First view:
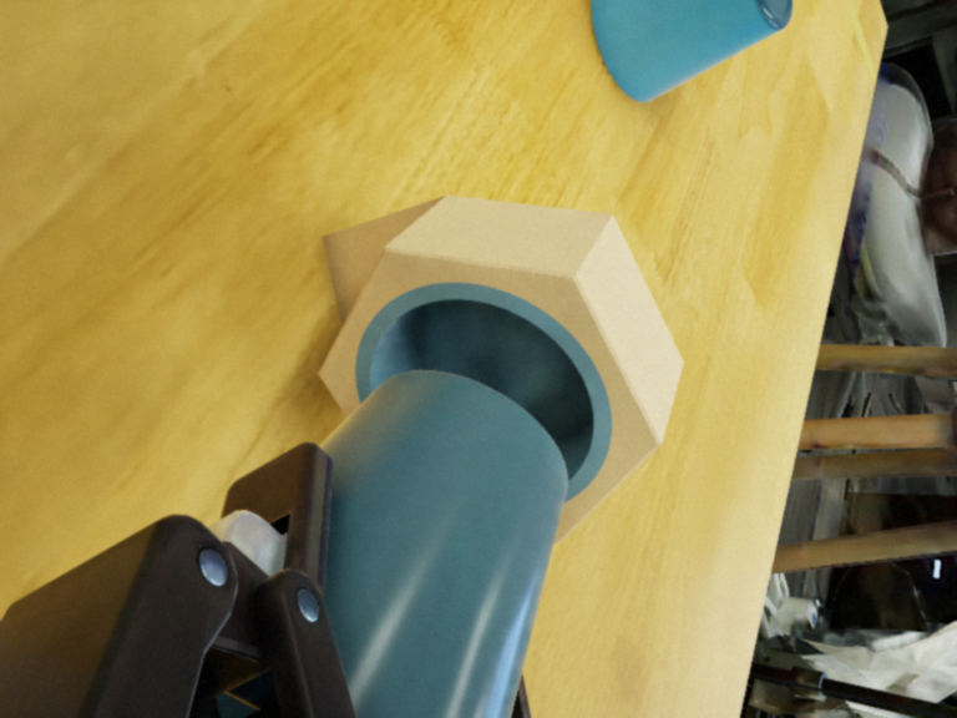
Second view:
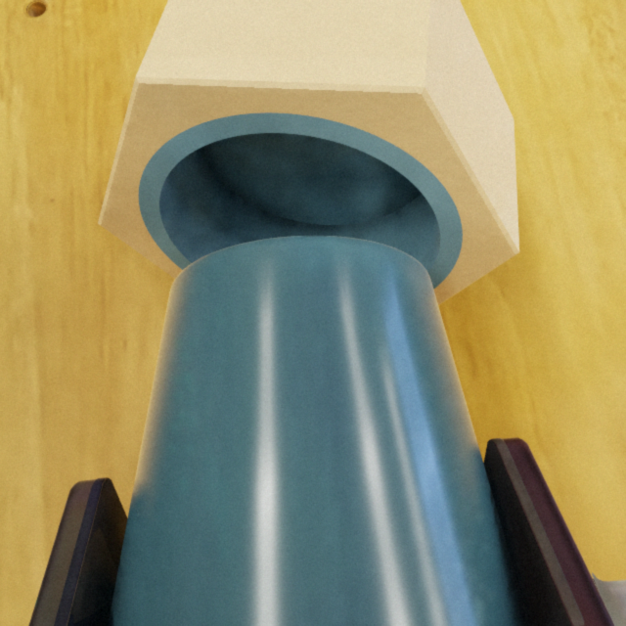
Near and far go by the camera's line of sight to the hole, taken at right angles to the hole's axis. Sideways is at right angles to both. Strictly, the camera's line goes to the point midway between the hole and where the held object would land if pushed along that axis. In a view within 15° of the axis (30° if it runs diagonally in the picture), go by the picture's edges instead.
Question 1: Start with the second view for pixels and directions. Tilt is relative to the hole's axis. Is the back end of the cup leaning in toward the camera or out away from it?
away
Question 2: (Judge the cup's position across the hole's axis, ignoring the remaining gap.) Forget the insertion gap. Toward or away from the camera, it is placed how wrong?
Too much toward the camera
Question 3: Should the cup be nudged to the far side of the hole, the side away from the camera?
Yes
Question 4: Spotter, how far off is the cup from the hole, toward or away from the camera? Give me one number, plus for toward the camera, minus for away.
+3 mm
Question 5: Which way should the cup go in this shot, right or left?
It should go left.
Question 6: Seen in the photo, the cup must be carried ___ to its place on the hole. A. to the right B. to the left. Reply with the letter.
B
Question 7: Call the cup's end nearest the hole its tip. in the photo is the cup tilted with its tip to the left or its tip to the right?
left
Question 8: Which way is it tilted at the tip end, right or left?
left
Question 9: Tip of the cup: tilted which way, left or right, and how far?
12° to the left
